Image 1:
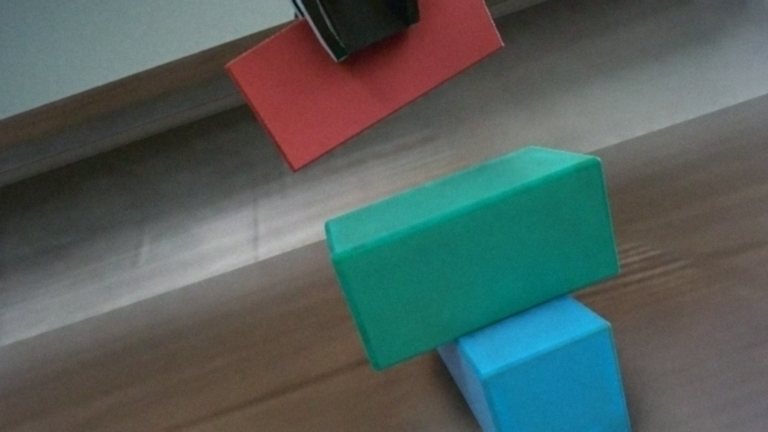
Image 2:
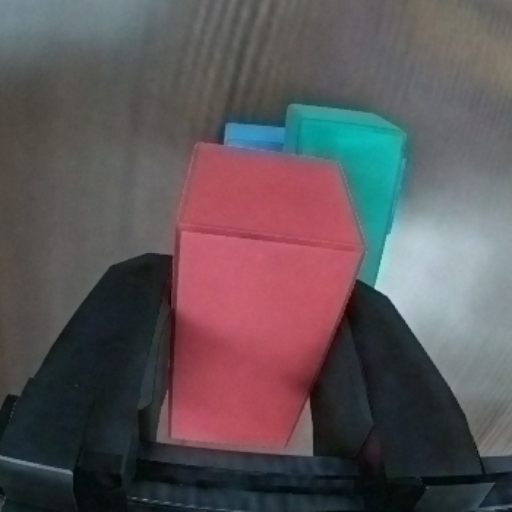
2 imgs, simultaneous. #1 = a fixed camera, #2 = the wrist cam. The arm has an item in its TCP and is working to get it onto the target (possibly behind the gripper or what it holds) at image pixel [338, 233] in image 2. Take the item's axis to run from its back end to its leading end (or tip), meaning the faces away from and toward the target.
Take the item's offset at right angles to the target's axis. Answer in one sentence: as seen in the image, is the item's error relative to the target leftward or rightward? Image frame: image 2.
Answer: Its error is leftward.
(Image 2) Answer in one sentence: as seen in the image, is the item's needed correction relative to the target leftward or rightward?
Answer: Its needed correction is rightward.
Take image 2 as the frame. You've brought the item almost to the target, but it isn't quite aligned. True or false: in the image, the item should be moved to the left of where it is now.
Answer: False
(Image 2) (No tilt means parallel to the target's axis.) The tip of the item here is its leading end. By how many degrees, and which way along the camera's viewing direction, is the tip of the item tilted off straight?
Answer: 10° toward the camera
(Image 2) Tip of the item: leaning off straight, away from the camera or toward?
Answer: Toward
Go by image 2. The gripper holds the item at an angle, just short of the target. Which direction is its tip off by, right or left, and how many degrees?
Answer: Right, 6 degrees
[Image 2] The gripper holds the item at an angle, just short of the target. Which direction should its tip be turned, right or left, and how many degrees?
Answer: Left, 6 degrees
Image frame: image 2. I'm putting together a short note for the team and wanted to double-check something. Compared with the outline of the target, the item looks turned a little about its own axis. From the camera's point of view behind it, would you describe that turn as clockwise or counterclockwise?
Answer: Clockwise
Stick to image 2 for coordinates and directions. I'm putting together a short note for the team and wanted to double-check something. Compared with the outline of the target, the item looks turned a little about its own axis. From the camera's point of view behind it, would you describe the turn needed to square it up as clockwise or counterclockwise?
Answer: Counterclockwise
